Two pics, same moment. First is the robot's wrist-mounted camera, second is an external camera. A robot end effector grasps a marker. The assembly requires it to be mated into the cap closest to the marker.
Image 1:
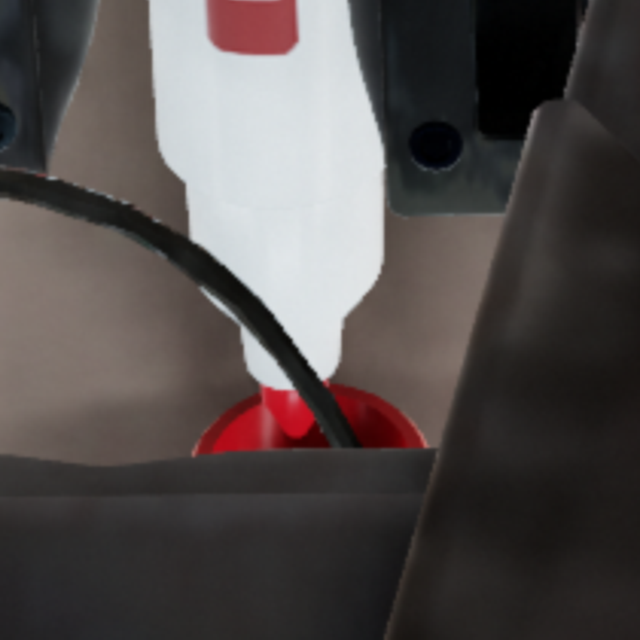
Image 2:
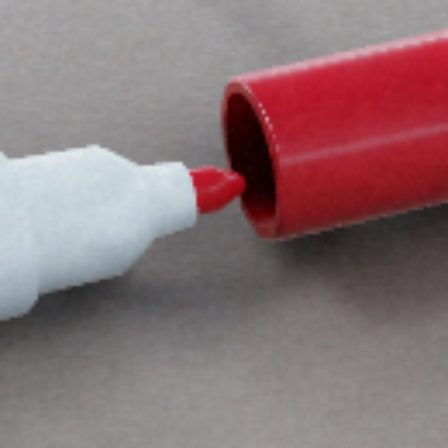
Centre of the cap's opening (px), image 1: x=309, y=463
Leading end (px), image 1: x=296, y=428
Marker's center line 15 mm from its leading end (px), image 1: x=287, y=245
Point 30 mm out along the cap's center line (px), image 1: x=296, y=80
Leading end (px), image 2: x=242, y=183
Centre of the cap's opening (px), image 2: x=250, y=160
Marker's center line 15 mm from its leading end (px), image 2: x=98, y=212
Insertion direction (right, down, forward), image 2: [0.90, -0.23, 0.37]
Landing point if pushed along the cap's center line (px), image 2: x=255, y=180
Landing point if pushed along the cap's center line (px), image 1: x=297, y=445

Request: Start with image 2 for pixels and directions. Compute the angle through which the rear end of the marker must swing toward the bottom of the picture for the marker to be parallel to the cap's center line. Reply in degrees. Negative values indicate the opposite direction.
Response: +1

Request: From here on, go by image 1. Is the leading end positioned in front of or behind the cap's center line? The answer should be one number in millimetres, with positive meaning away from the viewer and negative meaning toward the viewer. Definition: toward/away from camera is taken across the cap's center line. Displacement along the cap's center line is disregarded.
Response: +1.8

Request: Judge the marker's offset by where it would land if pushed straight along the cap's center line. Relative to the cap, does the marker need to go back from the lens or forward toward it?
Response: Forward toward the lens, 1.8 mm.
